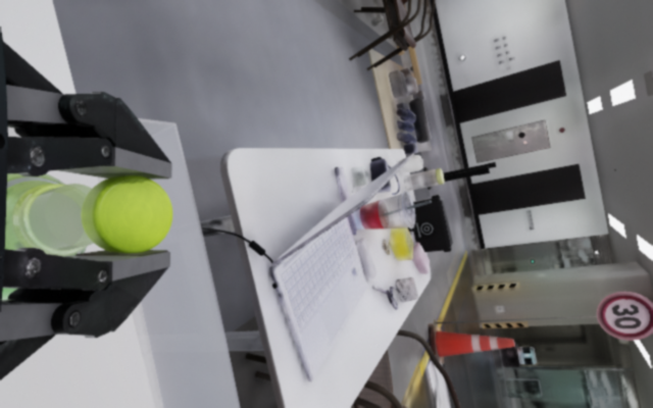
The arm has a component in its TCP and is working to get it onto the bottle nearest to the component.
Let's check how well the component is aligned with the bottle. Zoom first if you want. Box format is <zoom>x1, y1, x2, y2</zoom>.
<zoom>0, 140, 180, 320</zoom>
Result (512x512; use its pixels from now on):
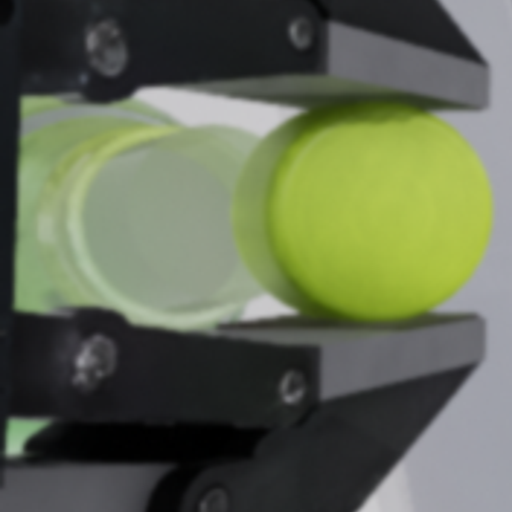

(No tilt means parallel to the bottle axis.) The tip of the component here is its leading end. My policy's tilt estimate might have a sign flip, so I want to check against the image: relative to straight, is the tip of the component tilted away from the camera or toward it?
The tip is tilted away from the camera.

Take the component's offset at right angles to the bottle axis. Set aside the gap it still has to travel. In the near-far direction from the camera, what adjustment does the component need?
Move it nearer the camera.

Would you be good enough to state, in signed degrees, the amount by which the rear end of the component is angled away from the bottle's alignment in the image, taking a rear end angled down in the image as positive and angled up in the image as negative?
+5.3°
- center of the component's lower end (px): (352, 212)
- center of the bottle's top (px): (226, 213)
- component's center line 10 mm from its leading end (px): (384, 211)
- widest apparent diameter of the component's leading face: 229 px
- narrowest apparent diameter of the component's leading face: 216 px
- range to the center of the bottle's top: 18.6 cm
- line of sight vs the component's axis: 21.9°
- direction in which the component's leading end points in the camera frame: [-0.76, 0.02, 0.65]
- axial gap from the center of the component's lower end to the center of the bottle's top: 19.0 mm
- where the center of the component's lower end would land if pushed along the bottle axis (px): (266, 233)
